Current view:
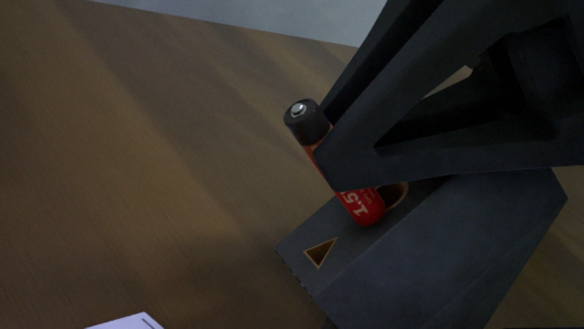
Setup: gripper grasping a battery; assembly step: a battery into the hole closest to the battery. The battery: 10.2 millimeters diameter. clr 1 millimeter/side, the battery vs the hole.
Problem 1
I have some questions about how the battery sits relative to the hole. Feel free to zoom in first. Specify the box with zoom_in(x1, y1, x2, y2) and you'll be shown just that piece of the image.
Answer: zoom_in(320, 170, 430, 280)
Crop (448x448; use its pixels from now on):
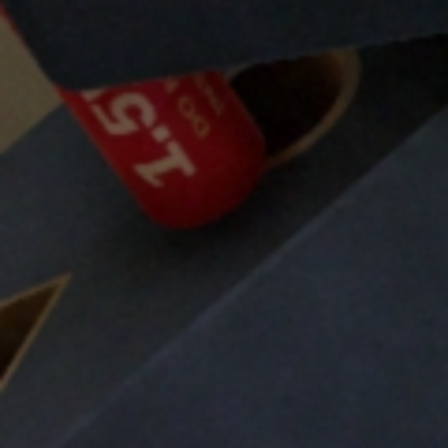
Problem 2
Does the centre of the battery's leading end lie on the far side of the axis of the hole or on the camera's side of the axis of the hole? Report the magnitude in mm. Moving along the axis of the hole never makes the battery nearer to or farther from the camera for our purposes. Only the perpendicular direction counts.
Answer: camera's side, 4 mm
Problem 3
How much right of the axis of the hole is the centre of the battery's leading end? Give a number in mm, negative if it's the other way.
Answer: -7
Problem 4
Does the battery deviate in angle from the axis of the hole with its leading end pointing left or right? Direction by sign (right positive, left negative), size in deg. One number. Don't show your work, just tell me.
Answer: -1
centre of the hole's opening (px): (271, 103)
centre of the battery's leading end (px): (206, 177)
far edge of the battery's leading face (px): (181, 141)
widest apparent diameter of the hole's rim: 165 px
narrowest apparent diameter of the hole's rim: 91 px
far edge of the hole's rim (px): (244, 68)
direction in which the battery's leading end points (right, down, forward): [0.50, 0.67, 0.55]
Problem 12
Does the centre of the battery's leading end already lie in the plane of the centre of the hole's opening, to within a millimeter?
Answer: yes
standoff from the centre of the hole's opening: 1 mm
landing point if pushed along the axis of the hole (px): (210, 183)
